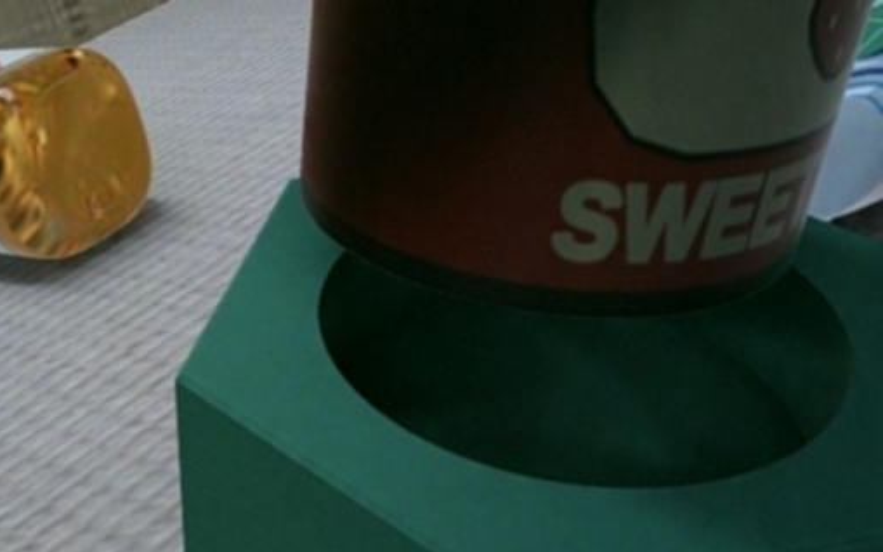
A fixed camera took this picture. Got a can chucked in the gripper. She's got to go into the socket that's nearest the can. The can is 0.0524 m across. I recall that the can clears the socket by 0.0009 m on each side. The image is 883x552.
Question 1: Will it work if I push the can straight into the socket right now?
No. Swing the can's rear end 6° towards the camera, pivoting on its leading end. Move the can 6 mm right and 10 mm towards the camera. Then guide it straight in.
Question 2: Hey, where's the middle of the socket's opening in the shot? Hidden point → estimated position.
[576, 316]
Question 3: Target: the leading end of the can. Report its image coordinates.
[539, 205]
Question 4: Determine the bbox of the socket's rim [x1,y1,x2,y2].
[318, 190, 852, 488]
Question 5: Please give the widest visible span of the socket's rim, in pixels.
537
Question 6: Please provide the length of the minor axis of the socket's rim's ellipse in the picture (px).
291
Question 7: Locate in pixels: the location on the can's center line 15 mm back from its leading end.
[564, 70]
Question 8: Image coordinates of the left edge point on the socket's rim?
[323, 281]
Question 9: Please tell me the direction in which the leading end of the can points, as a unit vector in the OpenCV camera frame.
[-0.04, 0.84, 0.55]
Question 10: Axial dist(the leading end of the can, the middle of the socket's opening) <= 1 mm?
no
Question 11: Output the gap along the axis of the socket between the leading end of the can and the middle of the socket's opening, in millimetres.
7
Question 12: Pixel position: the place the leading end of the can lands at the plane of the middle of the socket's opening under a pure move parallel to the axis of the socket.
[531, 260]
